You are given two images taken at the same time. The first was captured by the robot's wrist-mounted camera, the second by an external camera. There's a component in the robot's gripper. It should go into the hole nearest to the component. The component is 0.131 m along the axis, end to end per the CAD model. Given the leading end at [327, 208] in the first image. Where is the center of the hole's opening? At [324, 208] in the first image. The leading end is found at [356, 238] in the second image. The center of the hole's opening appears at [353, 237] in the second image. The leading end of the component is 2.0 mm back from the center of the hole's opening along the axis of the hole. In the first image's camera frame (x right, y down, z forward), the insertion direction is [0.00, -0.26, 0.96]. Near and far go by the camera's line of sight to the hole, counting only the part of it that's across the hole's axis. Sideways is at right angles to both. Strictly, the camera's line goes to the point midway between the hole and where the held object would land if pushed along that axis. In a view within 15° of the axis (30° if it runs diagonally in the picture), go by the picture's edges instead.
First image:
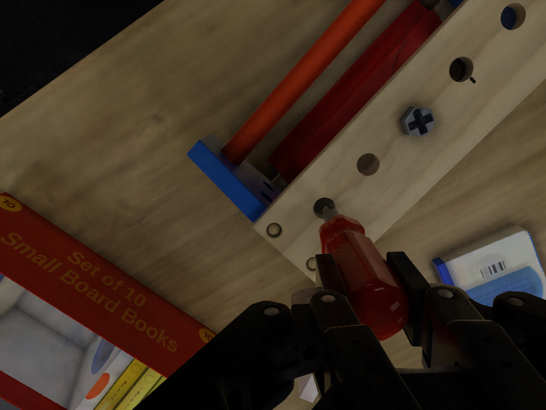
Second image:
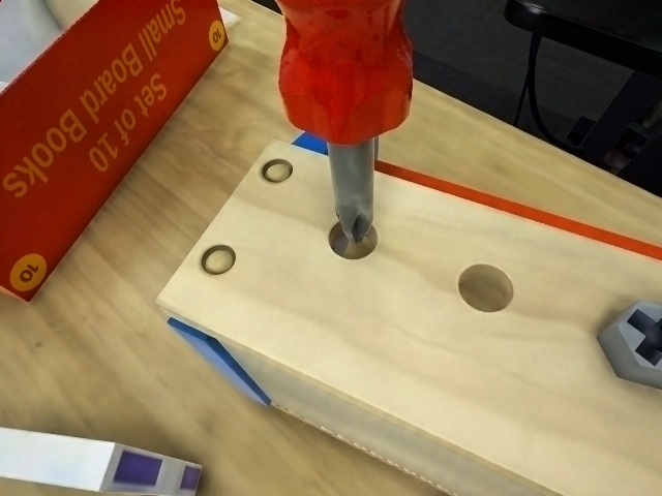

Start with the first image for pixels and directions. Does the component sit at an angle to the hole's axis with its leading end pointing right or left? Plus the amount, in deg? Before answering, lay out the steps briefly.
Leading end at [327, 208]
50 mm back along its center line: [339, 234]
If it were straight, that would be at [339, 233]
The difference has a component of 0.0 px right
At about 1.84 px/mm, that's 0.0 / 1.84 = 0.0 mm
Its rear end leans asin(0.0 / 50) = 0° that way
=> 0°
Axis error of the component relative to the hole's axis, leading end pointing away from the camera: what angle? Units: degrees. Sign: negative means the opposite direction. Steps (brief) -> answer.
If it were straight, the component would be seen about 17° from end-on
It's seen about 18° from end-on
Its rear end leans 18 - 17 = 1° away from the camera, so its leading end points toward the camera
=> -1
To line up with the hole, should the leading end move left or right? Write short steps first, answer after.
Leading end at [327, 208], hole at [324, 208]
Gap along the axis ≈ 2.0 mm
Pushed straight in, it lands at [326, 207]
Its miss has a component of 2.4 px right
Scale that way ≈ 1.49 px/mm
Offset = 2.4 / 1.49 = 1.6 mm
=> Left
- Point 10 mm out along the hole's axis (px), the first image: [326, 212]
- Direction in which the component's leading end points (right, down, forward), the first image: [0.00, -0.28, 0.96]
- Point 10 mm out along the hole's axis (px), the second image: [352, 219]
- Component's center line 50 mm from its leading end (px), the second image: [349, 108]
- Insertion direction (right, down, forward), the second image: [0.07, 0.51, 0.86]
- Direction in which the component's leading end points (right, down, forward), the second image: [0.08, 0.50, 0.86]
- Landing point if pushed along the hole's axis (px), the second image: [356, 241]
